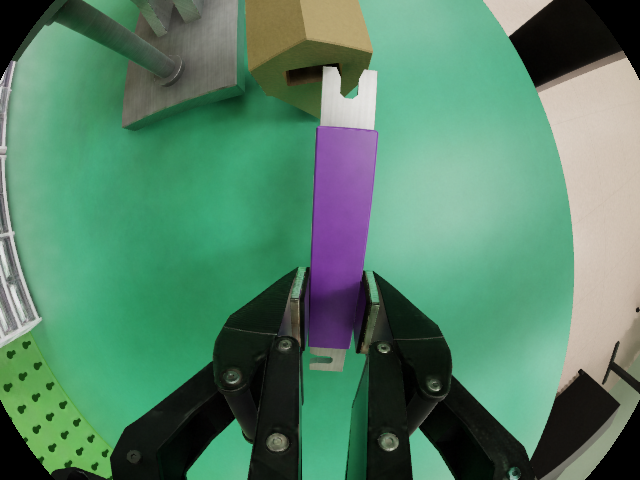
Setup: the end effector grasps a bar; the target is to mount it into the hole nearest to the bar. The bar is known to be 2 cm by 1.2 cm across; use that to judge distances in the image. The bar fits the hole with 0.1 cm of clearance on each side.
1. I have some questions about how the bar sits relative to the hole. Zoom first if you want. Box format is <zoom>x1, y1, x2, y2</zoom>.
<zoom>190, 0, 470, 280</zoom>
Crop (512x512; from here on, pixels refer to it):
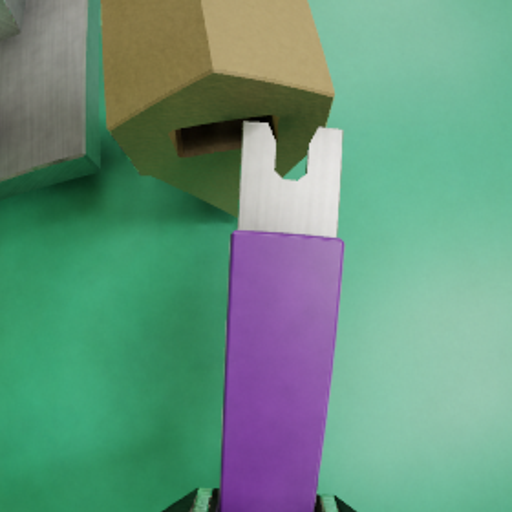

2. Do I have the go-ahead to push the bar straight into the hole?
No. Tilt the bar's back end 12° right and 12° to the near side, pivoting on its leading end. Move the bar 13 mm left and 11 mm to the far side. Then guide it straight in.

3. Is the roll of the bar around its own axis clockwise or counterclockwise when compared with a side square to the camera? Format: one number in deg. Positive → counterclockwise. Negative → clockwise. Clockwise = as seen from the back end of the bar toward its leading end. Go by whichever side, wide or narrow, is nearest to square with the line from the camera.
-3

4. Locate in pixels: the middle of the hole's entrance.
(225, 136)

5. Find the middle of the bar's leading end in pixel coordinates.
(292, 126)

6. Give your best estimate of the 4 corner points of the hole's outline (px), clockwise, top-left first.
(167, 131), (279, 114), (277, 144), (179, 158)

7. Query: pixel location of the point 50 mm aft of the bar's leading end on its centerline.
(276, 384)

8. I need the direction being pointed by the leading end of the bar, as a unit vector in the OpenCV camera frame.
[0.05, -0.92, -0.39]

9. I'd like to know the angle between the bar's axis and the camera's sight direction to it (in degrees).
73°

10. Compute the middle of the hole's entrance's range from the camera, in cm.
10.1 cm

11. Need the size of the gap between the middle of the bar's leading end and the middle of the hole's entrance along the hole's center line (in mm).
6 mm

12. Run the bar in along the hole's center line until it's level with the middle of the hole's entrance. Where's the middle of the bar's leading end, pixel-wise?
(287, 102)

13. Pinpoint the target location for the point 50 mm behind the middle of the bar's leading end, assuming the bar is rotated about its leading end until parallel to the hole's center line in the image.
(335, 393)
